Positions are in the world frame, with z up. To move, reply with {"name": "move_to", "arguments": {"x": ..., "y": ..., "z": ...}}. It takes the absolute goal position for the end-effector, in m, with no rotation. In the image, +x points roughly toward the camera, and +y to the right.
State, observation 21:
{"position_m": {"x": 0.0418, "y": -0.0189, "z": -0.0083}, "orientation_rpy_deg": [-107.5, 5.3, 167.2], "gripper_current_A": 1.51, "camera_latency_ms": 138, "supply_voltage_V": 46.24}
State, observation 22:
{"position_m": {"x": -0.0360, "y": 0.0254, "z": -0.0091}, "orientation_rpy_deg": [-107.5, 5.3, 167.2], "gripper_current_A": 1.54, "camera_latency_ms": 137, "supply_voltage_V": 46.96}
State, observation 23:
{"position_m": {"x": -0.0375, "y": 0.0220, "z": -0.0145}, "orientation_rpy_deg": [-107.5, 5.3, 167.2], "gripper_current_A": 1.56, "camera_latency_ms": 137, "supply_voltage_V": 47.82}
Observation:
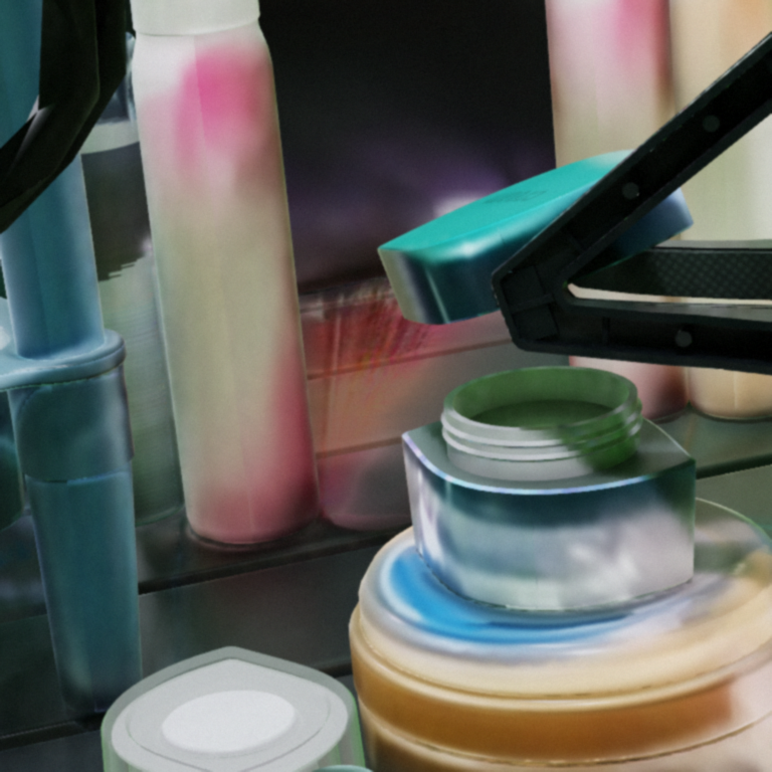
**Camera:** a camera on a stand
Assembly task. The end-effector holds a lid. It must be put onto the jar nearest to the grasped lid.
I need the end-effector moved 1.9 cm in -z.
{"name": "move_to", "arguments": {"x": -0.0375, "y": 0.0220, "z": -0.0335}}
